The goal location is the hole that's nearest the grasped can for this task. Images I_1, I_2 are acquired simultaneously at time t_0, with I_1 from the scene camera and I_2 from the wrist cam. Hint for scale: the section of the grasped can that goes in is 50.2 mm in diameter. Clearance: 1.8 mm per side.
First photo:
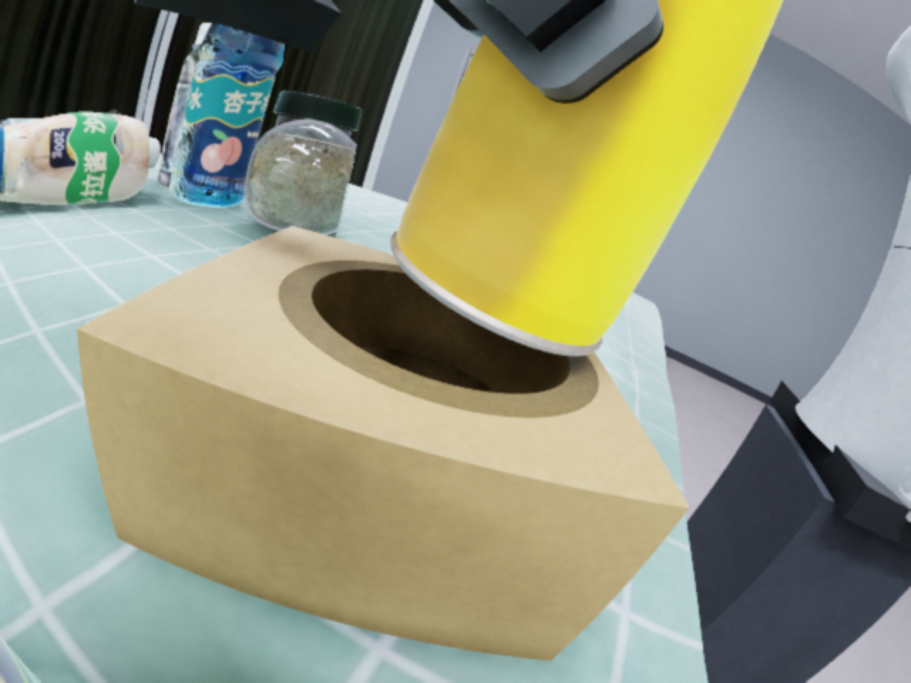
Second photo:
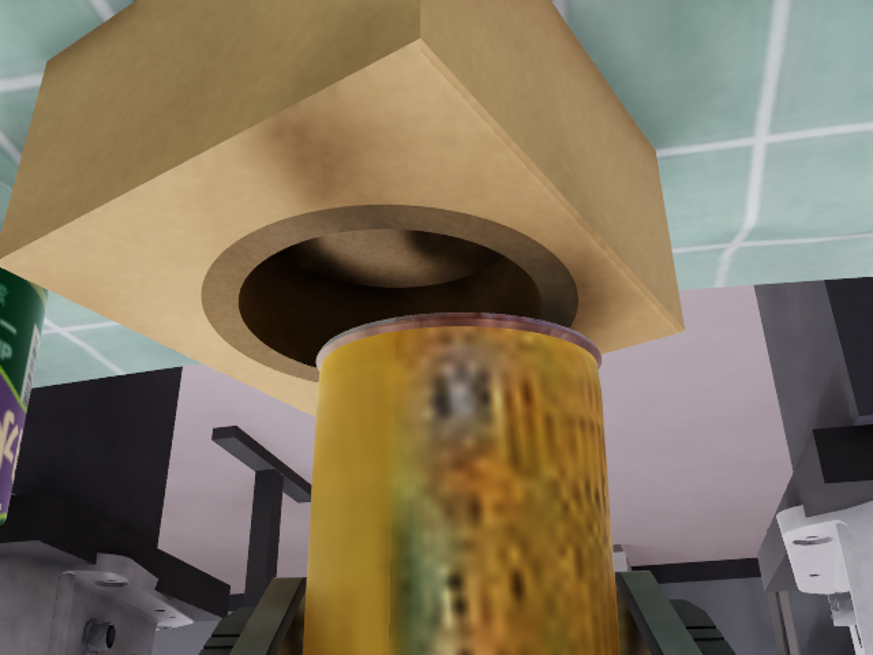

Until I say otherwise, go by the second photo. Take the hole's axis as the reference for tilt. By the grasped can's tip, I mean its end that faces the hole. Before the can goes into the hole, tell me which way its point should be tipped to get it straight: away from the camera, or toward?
Away
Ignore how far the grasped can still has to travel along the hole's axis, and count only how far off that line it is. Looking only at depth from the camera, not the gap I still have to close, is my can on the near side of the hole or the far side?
It's on the far side.
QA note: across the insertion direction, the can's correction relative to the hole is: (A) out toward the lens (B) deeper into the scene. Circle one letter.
A
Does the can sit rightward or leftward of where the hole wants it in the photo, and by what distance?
Rightward, 11.9 mm
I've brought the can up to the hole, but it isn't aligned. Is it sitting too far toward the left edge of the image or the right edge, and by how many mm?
The right edge, 11.9 mm
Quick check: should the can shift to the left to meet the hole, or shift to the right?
It should shift to the left.
